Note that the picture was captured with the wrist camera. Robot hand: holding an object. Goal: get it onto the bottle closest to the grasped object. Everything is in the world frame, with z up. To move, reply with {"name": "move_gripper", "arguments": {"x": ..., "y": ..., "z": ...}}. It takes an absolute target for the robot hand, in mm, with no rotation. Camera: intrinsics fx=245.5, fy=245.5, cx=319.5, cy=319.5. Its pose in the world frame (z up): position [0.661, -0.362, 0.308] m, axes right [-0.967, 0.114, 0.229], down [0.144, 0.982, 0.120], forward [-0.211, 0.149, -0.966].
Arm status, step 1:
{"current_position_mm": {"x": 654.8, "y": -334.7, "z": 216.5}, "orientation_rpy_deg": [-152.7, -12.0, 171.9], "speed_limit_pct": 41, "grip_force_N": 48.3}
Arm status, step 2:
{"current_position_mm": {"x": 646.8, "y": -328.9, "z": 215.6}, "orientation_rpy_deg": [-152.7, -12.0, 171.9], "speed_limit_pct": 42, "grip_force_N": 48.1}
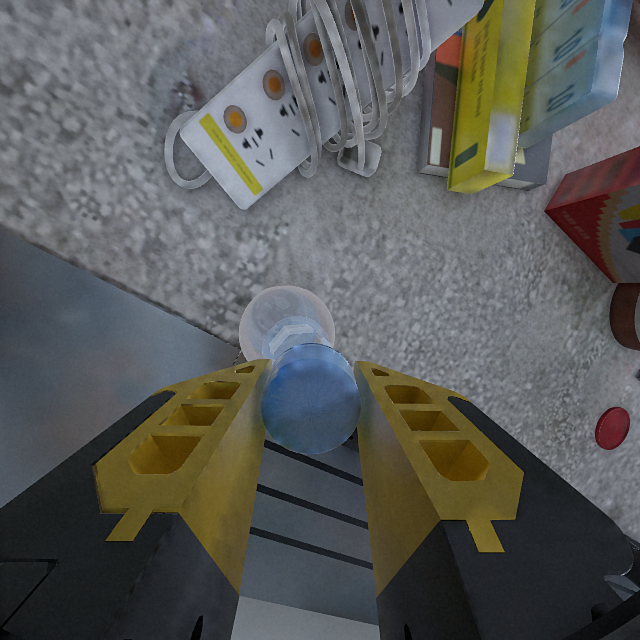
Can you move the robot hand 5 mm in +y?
{"name": "move_gripper", "arguments": {"x": 646.8, "y": -323.9, "z": 215.6}}
